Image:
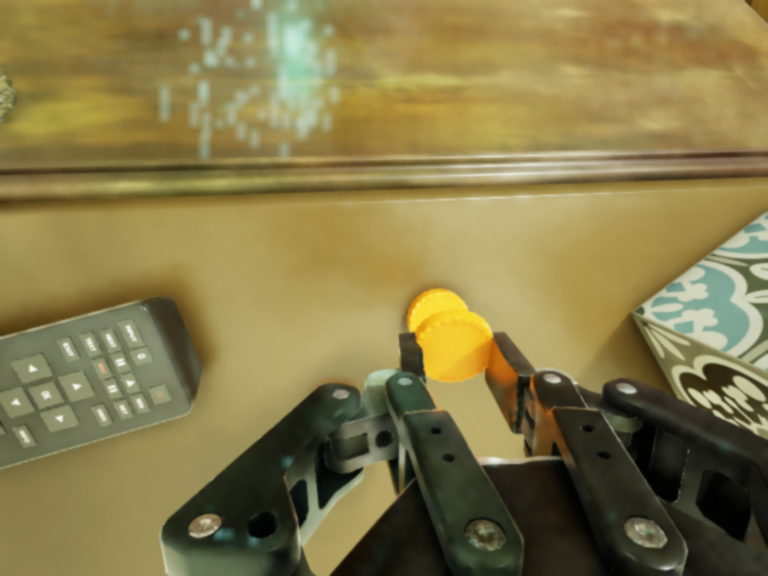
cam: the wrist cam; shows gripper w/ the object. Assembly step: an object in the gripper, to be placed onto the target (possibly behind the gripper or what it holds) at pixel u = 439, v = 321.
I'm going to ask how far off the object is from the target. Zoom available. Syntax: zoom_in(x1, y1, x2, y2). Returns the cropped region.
zoom_in(340, 250, 530, 440)
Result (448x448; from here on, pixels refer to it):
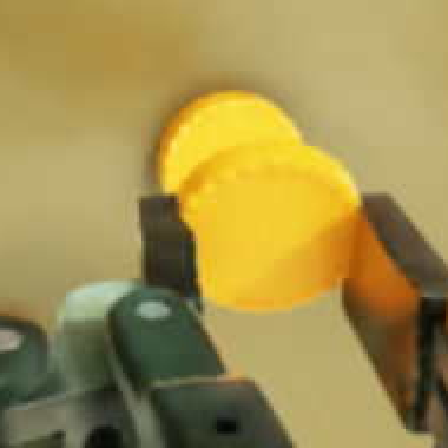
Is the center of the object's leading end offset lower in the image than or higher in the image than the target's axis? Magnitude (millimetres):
9.4 mm higher
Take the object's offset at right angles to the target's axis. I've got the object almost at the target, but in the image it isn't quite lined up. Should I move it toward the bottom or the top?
bottom
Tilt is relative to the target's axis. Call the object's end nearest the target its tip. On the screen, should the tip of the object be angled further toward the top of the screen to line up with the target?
No
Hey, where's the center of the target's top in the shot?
(235, 169)
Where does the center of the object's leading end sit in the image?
(262, 216)
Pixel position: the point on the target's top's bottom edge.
(232, 237)
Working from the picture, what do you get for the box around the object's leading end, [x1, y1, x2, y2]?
[168, 137, 357, 287]
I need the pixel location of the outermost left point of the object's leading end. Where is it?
(168, 213)
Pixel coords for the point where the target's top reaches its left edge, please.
(163, 173)
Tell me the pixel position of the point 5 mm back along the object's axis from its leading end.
(267, 235)
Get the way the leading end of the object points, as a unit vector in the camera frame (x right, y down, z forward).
[-0.01, -0.51, 0.86]
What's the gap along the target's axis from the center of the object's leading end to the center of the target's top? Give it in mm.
46.7 mm
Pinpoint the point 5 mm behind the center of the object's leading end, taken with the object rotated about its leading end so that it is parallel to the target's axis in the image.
(272, 228)
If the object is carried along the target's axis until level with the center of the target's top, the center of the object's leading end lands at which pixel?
(192, 130)
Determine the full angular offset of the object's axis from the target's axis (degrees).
17
